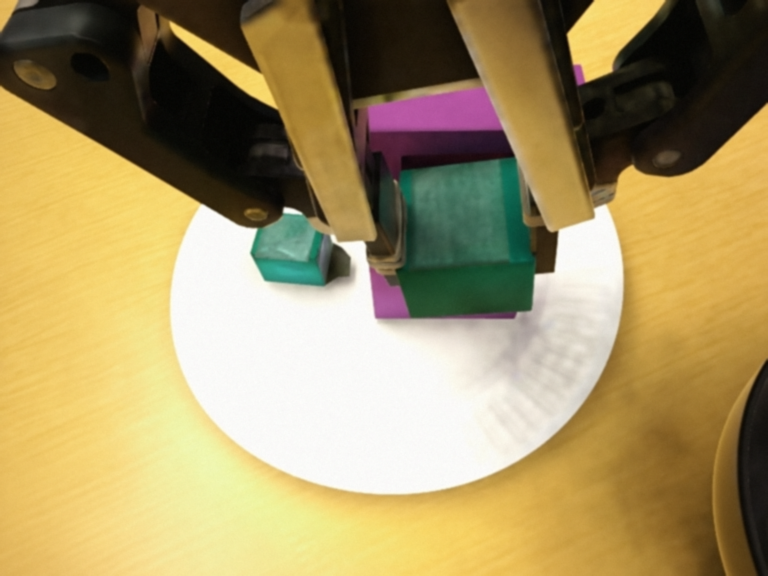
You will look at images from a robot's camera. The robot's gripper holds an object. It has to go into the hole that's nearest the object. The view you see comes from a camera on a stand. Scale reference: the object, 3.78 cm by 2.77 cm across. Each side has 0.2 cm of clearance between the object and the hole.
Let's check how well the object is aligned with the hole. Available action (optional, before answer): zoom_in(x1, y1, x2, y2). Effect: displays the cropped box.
zoom_in(270, 40, 570, 340)
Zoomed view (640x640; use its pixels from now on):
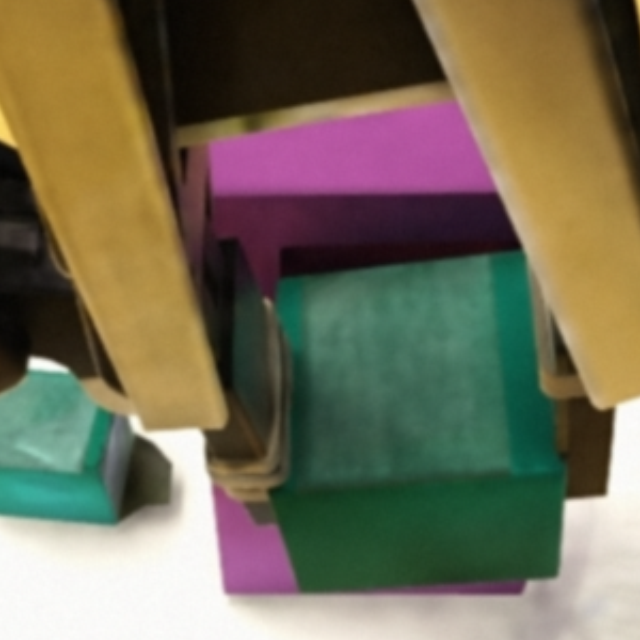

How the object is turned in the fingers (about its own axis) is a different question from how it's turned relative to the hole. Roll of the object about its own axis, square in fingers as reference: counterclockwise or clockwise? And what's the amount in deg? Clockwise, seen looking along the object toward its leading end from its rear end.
2 degrees clockwise

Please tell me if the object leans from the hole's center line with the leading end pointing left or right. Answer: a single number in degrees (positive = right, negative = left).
1

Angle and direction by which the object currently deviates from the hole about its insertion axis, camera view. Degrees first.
10° counterclockwise

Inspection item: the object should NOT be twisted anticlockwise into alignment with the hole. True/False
True

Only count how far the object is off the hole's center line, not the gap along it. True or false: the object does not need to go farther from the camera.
False

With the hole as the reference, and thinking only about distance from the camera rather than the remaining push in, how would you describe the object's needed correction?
Further from the camera

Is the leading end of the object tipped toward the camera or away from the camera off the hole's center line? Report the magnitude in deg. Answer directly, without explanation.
4 degrees away

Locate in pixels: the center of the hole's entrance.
(412, 312)

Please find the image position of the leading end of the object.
(411, 323)

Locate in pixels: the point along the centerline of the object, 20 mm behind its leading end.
(416, 426)

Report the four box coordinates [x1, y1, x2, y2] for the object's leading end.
[273, 240, 539, 392]

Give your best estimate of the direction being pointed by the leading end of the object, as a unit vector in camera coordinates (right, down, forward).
[0.05, -0.84, 0.54]

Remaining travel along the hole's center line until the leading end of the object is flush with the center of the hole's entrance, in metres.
0.0034 m

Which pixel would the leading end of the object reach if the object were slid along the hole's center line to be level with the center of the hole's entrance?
(410, 305)

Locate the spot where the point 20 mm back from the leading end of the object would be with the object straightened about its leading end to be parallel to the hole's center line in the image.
(419, 432)

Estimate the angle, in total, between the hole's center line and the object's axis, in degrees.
4
